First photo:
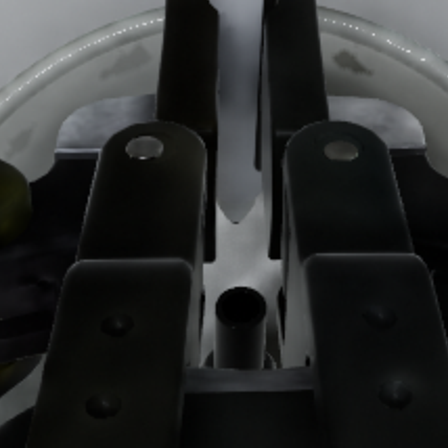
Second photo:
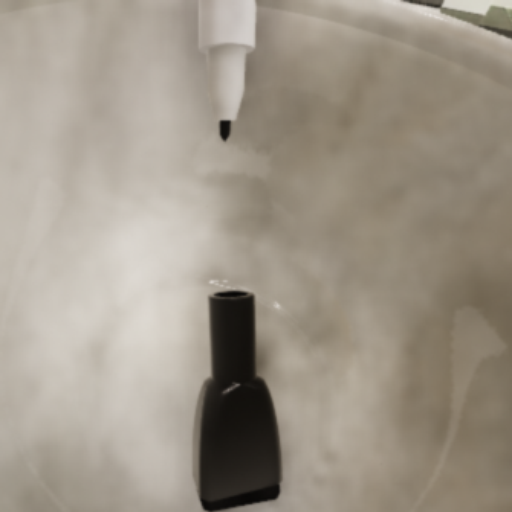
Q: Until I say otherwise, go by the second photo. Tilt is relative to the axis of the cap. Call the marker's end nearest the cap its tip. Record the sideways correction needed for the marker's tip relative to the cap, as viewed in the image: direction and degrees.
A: Right, 3°

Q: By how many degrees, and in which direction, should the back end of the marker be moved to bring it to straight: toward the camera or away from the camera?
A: 11°, away from the camera

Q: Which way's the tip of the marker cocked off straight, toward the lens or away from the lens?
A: Away

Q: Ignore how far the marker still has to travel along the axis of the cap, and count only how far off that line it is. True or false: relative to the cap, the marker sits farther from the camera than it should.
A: False

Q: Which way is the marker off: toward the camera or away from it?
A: Toward the camera, 5.3 mm.
